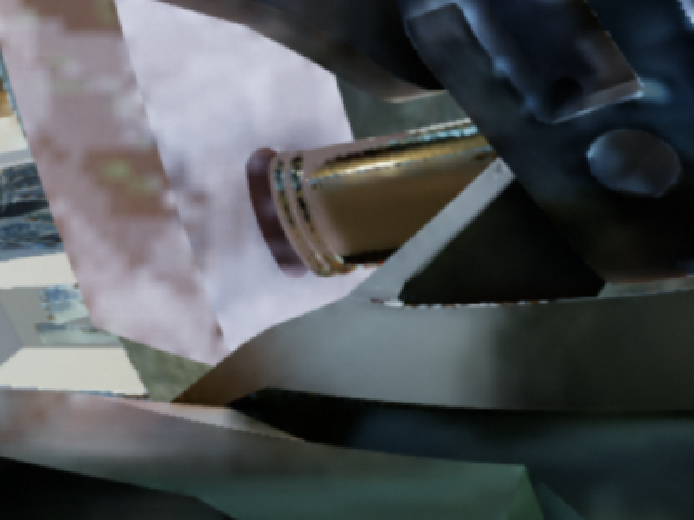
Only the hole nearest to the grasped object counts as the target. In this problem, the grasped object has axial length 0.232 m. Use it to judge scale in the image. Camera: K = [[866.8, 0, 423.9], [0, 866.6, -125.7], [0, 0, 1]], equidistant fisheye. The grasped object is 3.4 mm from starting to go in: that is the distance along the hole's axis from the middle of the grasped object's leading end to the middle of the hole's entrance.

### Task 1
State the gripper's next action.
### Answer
Tilt the grasped object's back end 8 degrees toward the bottom of the picture and 3 degrees toward the viewer, pivoting on its leading end. Then push it straight in.
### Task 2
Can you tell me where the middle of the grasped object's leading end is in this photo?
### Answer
(293, 216)
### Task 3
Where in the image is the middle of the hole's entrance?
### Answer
(281, 213)
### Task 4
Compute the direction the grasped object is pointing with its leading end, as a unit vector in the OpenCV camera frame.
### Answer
[-0.78, 0.36, 0.52]
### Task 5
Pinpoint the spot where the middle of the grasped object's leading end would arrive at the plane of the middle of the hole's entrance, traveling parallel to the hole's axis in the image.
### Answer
(279, 216)
